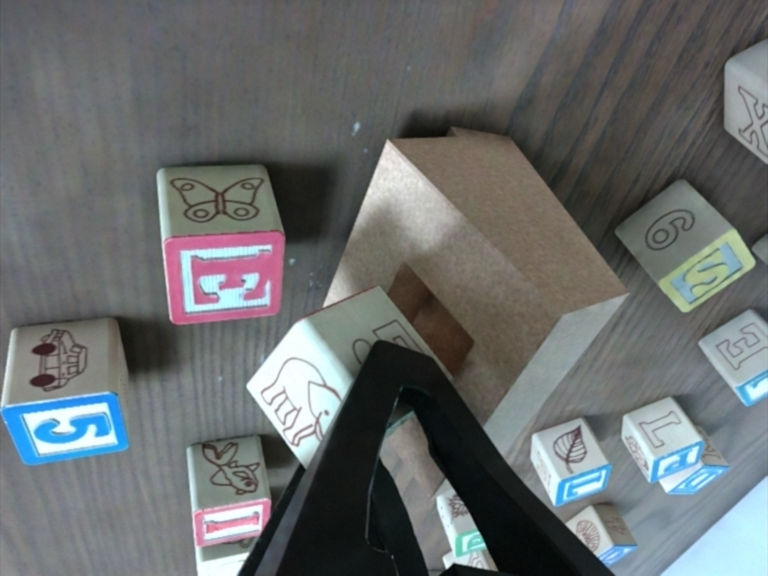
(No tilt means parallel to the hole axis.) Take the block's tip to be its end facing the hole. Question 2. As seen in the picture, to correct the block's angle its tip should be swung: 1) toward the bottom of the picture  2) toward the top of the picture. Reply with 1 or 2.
1

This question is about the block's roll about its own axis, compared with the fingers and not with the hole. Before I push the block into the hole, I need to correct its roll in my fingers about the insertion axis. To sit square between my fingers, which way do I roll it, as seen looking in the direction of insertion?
Counterclockwise

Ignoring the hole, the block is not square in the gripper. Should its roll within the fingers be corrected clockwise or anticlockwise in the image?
Anticlockwise

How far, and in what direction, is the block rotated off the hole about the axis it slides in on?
11.9 degrees clockwise

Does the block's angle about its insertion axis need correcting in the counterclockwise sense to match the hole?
Yes.

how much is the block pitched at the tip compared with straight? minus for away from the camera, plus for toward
-11.7°

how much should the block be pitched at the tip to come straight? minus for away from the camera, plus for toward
+11.7°

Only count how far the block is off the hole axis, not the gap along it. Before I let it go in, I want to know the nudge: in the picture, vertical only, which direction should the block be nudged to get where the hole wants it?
Up

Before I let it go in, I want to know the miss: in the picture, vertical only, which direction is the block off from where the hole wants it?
Down

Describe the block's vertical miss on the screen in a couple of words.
Too far down
